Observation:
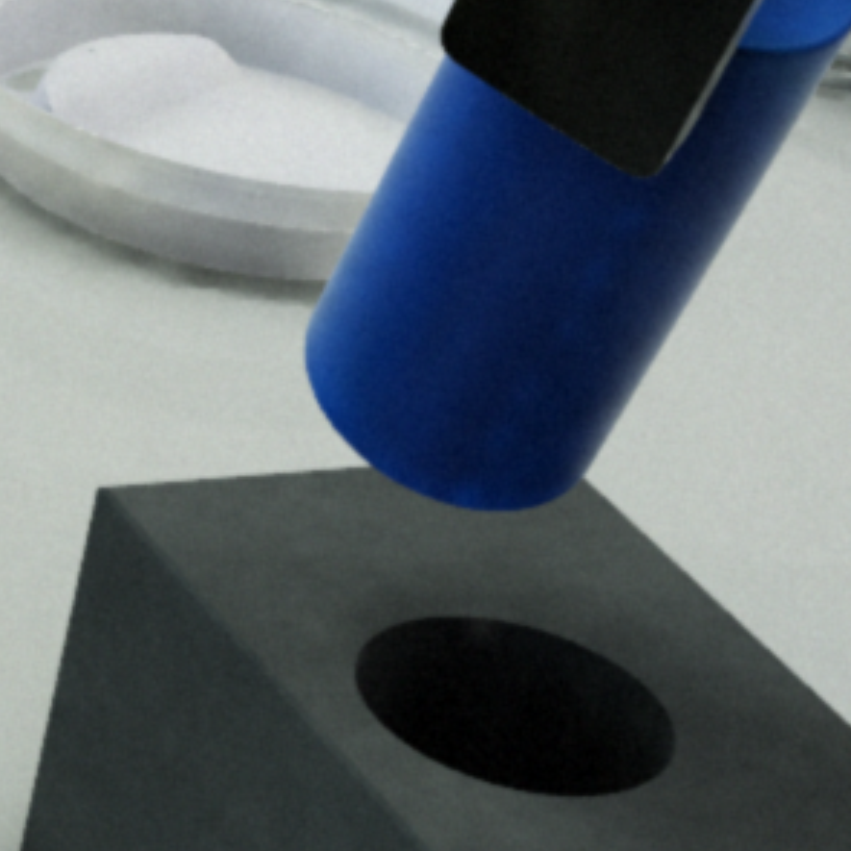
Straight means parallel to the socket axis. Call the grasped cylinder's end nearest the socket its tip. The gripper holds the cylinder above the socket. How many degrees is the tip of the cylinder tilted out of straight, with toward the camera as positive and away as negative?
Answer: -19°
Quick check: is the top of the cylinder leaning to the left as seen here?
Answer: No.
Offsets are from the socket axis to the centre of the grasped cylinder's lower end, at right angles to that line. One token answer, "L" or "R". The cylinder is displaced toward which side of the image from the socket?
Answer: L
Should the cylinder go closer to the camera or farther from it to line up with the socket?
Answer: Closer
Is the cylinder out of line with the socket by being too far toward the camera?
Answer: No
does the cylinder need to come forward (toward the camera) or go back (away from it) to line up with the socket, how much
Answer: forward, 12.3 mm
